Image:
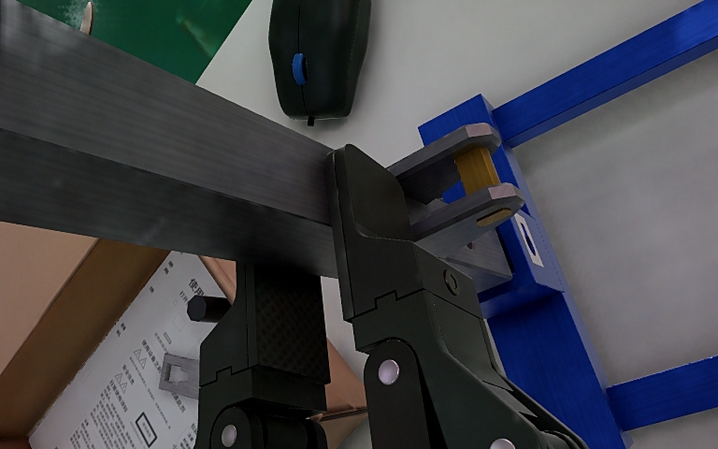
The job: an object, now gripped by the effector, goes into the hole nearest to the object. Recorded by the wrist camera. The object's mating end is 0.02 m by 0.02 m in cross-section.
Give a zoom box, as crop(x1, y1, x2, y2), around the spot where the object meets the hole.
crop(370, 190, 570, 390)
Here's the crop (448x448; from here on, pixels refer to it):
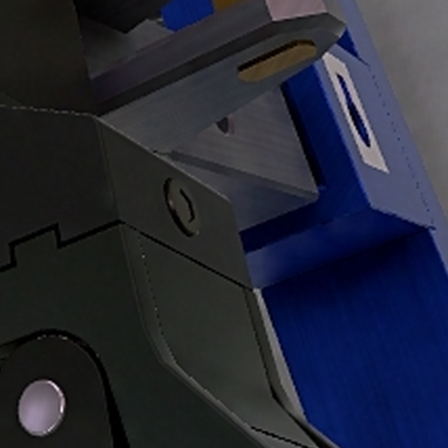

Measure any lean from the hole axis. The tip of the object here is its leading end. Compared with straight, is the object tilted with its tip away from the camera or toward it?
It's tilted with its tip toward the camera.

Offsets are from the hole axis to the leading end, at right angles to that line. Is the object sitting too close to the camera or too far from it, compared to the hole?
Too close

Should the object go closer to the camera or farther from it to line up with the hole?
Farther

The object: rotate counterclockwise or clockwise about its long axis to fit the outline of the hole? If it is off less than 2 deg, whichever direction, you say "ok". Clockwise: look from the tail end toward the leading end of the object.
ok

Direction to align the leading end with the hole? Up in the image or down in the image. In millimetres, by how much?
2 mm up

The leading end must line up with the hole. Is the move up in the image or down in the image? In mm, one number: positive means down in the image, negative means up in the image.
-2
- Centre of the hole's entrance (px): (235, 147)
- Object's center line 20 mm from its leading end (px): (183, 144)
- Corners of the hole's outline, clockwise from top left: (153, 111), (274, 57), (323, 186), (196, 235)
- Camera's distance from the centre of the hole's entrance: 21.4 cm
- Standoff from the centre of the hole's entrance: 5 mm
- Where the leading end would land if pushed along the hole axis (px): (249, 165)
